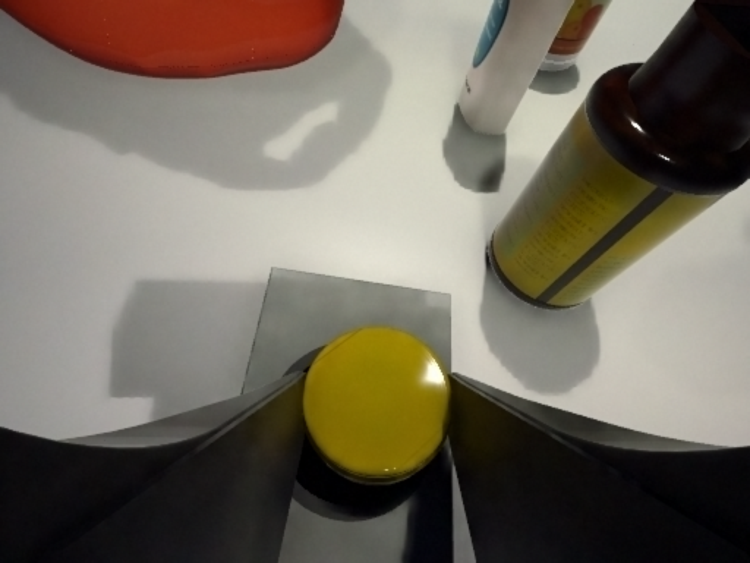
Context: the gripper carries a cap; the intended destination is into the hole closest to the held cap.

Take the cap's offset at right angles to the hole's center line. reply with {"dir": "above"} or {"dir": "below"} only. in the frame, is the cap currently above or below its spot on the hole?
{"dir": "above"}
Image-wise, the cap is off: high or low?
High
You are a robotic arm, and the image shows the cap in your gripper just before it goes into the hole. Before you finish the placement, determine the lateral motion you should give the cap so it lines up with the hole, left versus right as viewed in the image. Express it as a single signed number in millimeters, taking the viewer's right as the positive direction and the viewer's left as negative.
-6.1 mm
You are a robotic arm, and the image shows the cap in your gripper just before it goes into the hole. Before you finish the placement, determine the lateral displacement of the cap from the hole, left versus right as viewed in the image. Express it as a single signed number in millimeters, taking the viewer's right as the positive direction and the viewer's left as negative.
+6.1 mm
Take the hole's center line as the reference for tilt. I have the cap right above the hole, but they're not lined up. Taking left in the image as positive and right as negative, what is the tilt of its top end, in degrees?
8°
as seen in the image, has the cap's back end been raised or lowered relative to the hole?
it's been raised.
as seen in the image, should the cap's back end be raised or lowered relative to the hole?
it should be lowered.
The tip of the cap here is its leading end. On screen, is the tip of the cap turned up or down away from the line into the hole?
down
